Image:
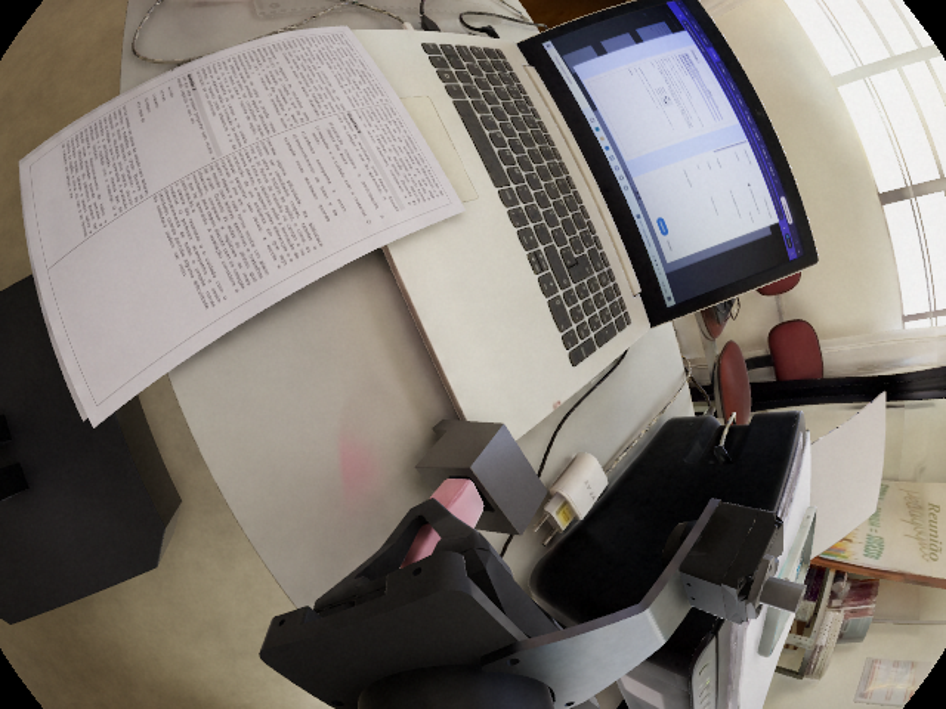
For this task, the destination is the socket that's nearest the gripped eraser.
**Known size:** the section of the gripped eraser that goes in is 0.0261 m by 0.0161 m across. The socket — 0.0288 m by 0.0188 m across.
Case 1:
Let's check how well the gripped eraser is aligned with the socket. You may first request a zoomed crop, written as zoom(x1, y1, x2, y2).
zoom(370, 420, 550, 600)
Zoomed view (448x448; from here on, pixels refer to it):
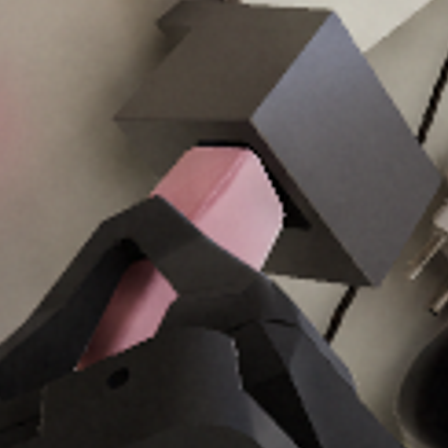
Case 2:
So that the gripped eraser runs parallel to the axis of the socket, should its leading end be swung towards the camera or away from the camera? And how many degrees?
towards, 7°
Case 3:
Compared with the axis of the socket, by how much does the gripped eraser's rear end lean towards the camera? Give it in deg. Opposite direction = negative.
7
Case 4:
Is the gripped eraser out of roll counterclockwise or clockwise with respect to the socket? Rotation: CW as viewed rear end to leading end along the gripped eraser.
clockwise
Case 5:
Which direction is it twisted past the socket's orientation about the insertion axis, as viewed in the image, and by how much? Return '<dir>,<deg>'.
clockwise,10
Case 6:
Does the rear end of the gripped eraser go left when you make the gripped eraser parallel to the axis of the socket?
yes
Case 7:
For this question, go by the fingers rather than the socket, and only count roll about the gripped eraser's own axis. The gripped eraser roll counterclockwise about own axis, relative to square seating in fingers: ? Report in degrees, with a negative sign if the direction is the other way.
-10
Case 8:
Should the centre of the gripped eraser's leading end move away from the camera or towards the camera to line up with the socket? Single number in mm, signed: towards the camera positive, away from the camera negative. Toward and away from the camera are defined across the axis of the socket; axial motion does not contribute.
-8.0
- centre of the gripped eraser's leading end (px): (241, 175)
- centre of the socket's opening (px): (254, 186)
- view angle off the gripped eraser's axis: 56°
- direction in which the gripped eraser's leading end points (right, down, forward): [0.43, -0.47, 0.77]
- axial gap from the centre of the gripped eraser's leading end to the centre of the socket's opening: 3.7 mm
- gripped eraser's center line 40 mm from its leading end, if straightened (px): (131, 316)
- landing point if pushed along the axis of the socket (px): (251, 163)
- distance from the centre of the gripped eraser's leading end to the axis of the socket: 8.7 mm
